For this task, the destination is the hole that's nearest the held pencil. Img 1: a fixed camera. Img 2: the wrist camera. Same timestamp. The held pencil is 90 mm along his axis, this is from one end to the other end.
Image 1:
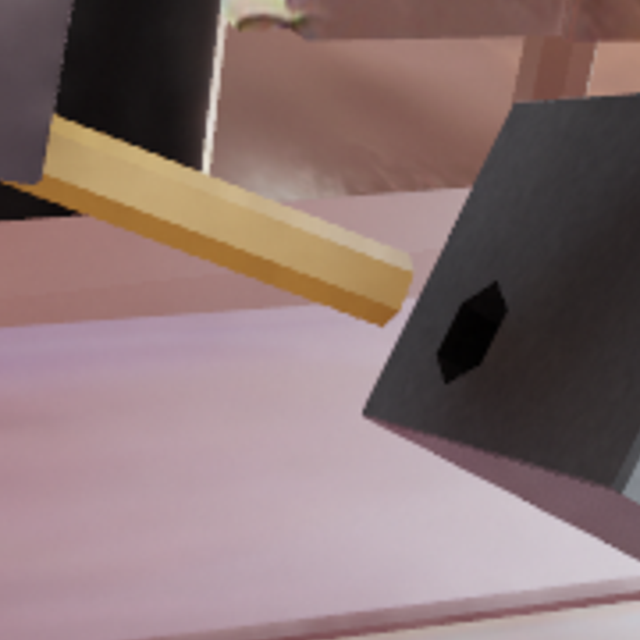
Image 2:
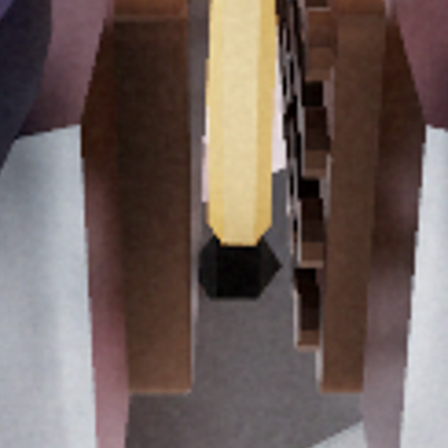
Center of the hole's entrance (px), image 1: (471, 332)
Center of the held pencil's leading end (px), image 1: (396, 291)
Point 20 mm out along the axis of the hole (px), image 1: (269, 222)
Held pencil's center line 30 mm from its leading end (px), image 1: (56, 159)
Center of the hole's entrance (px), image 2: (235, 265)
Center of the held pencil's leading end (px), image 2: (239, 224)
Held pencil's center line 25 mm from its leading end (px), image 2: (241, 32)
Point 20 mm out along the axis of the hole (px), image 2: (234, 148)
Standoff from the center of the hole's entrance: 7.4 mm
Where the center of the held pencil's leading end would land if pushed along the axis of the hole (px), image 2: (239, 264)
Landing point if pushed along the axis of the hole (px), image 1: (469, 331)
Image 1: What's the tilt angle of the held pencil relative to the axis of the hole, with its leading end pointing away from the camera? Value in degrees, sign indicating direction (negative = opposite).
-3
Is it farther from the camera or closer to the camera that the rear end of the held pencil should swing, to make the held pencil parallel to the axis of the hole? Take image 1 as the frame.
Closer
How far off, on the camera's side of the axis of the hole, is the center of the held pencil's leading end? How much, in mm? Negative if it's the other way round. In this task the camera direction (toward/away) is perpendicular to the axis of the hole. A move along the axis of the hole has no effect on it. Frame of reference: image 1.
-0.5
